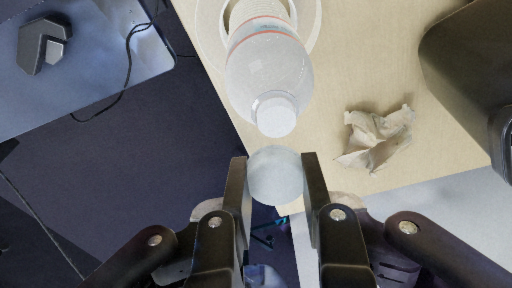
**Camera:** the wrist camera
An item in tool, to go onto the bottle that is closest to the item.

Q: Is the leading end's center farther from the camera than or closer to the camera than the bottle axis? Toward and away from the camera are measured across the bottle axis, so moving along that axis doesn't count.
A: farther
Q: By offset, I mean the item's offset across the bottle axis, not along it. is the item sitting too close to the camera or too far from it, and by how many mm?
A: too far from the camera, 2 mm
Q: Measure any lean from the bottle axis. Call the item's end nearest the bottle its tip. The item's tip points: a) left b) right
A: b
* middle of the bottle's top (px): [276, 122]
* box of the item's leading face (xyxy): [246, 144, 304, 191]
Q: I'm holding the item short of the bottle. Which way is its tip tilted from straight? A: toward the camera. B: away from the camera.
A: B
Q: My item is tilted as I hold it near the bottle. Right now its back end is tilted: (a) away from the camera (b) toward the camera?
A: b
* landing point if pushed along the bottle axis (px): [269, 127]
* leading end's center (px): [275, 169]
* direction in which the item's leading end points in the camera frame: [0.04, -0.51, 0.86]
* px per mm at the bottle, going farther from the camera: 1.4
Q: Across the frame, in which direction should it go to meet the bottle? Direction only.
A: right
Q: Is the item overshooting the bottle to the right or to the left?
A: left
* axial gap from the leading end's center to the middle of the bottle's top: 34 mm
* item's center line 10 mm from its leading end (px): [275, 182]
